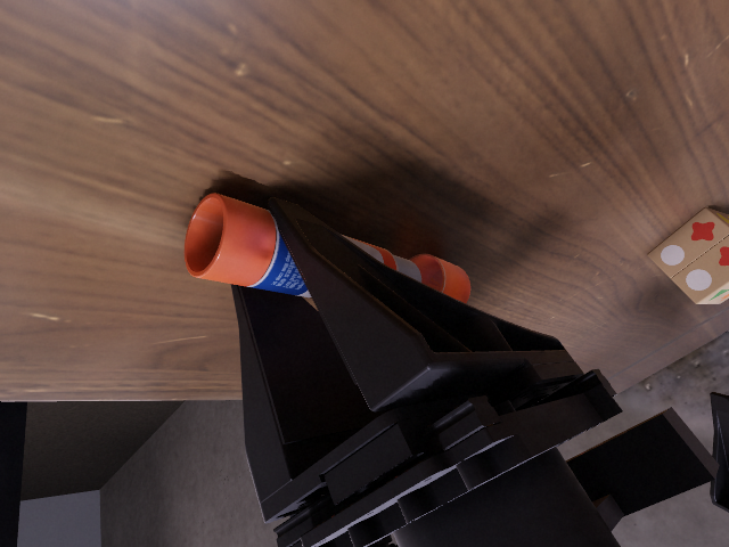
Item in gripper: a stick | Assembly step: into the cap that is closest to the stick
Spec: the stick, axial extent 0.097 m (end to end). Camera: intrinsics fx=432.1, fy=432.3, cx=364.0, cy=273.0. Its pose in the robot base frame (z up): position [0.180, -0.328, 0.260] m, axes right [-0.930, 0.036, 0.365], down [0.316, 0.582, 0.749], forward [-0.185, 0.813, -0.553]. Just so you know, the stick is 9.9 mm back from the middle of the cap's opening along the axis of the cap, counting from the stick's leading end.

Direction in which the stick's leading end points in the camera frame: [0.68, 0.18, 0.71]
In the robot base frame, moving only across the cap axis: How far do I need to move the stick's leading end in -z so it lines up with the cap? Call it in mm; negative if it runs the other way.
+0.5
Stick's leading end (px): (400, 284)
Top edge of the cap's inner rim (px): (427, 255)
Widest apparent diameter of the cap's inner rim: 53 px
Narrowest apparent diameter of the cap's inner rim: 42 px
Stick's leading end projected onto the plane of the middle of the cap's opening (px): (413, 288)
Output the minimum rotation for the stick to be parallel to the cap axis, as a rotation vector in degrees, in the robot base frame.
[1, 0, -1]
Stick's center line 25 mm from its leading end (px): (363, 275)
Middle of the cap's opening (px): (419, 281)
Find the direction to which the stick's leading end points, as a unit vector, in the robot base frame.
[-0.71, 0.70, -0.01]
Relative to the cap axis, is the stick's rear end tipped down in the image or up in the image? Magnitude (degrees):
1° down
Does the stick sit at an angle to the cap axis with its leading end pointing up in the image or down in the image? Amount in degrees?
1° up
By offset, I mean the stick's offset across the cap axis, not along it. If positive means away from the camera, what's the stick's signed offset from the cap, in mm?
+2.5 mm
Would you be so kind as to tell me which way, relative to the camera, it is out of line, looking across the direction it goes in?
Away from the camera
